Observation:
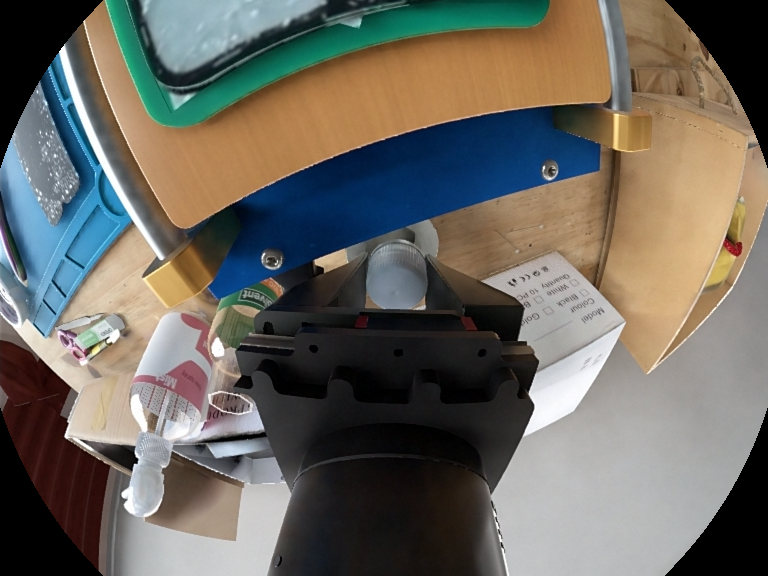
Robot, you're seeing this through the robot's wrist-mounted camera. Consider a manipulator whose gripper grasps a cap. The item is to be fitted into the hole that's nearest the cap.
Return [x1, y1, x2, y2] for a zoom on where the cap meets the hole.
[360, 200, 470, 310]
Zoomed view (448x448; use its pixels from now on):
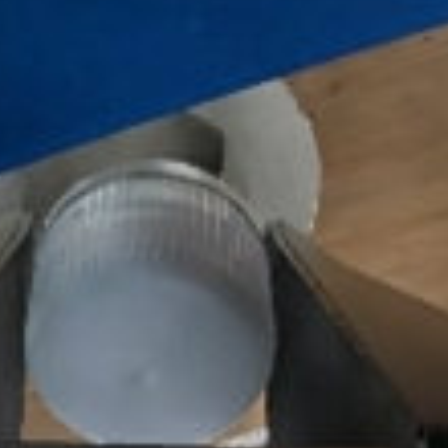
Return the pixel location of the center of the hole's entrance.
[137, 211]
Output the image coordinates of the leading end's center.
[152, 260]
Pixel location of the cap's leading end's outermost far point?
[183, 347]
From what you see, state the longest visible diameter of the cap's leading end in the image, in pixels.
227 px
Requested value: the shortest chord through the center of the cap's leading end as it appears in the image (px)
191 px
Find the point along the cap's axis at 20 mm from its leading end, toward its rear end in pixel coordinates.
[150, 346]
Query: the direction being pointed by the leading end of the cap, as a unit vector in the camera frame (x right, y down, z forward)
[0.05, -0.61, 0.79]
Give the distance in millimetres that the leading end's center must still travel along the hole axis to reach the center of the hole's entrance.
8.6 mm
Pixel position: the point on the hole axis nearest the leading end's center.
[149, 243]
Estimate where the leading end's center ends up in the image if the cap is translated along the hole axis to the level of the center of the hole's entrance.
[140, 228]
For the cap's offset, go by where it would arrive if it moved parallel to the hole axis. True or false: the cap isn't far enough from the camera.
False
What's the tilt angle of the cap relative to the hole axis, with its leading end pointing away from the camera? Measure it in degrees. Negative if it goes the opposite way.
5
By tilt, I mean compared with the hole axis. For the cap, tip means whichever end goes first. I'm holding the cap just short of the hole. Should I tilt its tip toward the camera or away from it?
Toward the camera.
